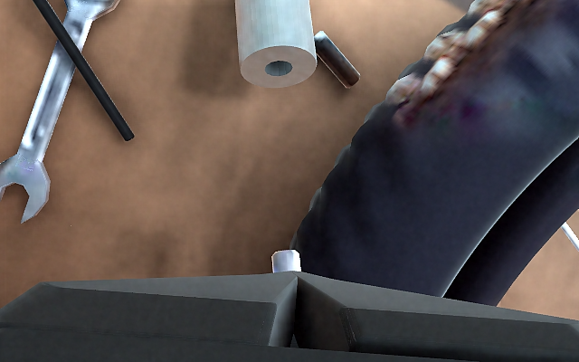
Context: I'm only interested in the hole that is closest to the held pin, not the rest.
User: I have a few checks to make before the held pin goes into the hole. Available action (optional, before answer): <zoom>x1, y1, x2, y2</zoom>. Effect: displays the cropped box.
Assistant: <zoom>100, 0, 450, 350</zoom>
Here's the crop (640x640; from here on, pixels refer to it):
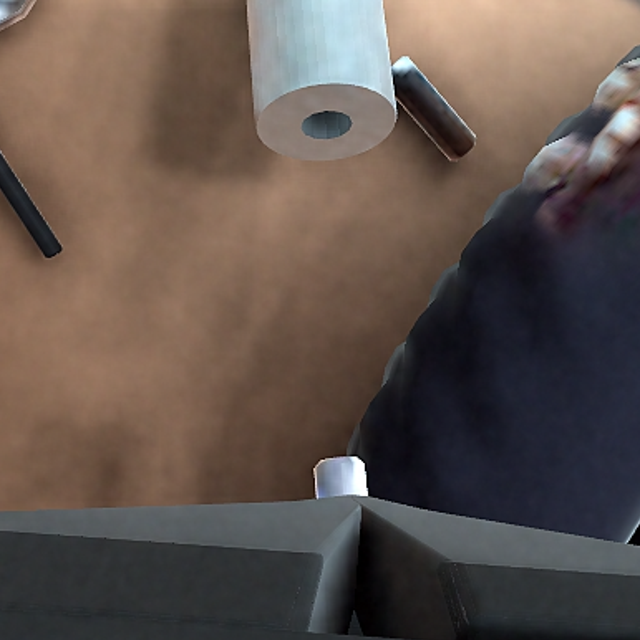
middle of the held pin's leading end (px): (338, 459)
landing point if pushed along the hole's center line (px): (305, 99)
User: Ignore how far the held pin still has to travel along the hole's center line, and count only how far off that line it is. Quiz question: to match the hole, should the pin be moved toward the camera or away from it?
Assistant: Away from it
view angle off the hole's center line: 58.2°
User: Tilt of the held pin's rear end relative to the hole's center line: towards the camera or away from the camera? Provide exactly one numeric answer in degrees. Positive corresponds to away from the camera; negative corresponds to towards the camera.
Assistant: 0.1
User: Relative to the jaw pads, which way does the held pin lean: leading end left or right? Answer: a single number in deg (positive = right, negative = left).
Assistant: -9.5
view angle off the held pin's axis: 83.7°
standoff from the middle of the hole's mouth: 62 mm
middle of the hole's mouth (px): (326, 125)
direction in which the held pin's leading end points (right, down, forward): [-0.10, -0.96, 0.28]
